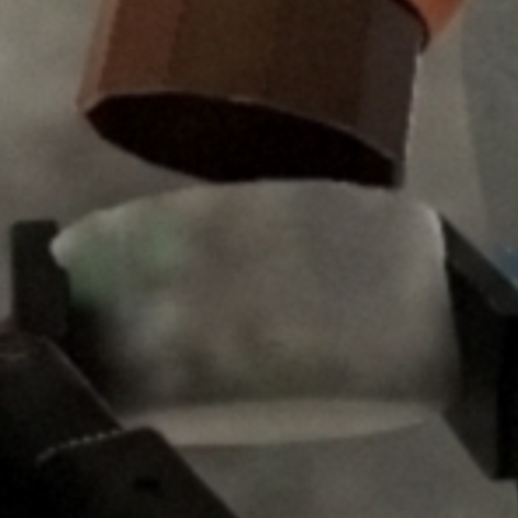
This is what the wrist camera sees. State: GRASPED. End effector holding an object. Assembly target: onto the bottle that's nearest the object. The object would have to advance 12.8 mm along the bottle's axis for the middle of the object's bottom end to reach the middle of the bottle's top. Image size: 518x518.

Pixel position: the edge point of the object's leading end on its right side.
[435, 232]
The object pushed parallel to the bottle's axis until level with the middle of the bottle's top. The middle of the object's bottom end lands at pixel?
[253, 158]
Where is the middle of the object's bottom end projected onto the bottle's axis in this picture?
[218, 236]
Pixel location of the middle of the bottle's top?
[234, 149]
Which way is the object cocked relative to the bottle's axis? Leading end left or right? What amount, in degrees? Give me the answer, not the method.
left, 16°
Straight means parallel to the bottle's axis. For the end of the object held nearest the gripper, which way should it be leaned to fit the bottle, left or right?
left
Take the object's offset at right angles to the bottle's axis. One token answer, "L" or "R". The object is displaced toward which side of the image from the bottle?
R
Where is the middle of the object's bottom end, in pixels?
[238, 243]
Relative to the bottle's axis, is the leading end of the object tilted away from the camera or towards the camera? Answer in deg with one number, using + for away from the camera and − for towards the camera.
6
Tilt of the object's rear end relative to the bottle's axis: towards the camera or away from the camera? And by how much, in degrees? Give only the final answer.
towards, 6°
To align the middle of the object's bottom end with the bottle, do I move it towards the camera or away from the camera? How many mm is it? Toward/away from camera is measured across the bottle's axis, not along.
towards, 2.3 mm
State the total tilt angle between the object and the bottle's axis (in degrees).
17°
